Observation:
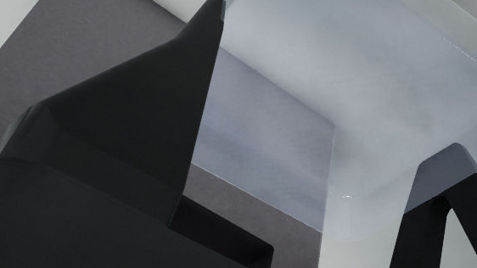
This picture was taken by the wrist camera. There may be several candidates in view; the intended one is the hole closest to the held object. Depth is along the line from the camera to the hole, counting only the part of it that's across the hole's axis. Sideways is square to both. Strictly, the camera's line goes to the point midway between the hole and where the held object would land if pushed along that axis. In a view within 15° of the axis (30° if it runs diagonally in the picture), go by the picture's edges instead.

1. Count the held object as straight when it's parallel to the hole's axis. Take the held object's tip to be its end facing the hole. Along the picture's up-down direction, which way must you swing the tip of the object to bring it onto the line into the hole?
Upward
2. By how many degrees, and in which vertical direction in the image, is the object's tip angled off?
2° down
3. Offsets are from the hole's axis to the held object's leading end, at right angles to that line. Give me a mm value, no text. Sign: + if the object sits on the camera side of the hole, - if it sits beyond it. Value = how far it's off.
-14.0
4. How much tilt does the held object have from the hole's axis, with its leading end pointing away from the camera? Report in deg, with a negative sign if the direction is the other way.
+1
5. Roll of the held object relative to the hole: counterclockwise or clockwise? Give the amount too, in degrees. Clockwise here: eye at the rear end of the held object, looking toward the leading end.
counterclockwise, 1 degree
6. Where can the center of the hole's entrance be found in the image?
(168, 217)
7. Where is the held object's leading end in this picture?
(252, 171)
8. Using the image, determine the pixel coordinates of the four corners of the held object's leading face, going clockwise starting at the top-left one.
(161, 95), (343, 199), (339, 244), (143, 139)
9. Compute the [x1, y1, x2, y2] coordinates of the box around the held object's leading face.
[143, 95, 343, 244]
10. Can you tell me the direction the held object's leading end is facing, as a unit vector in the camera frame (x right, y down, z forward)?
[-0.55, 0.52, 0.65]
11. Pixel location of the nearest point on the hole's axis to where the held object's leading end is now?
(213, 181)
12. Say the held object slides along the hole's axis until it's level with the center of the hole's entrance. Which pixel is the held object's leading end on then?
(206, 207)
